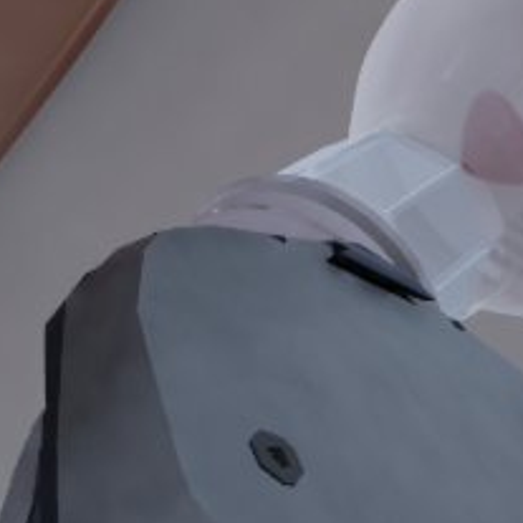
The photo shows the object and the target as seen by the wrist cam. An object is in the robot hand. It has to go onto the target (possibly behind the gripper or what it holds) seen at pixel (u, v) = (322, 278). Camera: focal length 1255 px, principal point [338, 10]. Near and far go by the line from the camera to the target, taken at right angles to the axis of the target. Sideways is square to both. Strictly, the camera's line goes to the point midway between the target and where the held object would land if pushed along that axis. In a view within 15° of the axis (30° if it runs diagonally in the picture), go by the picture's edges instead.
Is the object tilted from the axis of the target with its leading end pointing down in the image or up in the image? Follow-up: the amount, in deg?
8 deg up
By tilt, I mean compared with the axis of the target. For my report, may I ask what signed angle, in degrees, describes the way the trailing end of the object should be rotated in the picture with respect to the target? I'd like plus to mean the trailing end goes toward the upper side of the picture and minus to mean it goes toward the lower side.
+8°
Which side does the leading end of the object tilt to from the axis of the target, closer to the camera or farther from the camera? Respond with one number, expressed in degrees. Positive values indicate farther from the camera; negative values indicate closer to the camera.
1
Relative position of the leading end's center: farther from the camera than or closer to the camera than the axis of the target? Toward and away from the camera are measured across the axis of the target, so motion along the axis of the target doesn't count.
farther
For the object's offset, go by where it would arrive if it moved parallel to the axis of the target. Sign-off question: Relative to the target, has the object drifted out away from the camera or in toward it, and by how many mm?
Out away from the camera, 1.5 mm
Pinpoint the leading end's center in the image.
[308, 308]
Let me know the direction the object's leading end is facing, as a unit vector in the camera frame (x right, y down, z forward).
[0.45, -0.30, 0.84]
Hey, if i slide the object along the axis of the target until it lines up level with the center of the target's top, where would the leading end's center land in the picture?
[323, 298]
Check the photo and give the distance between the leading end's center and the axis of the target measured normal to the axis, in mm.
2.4
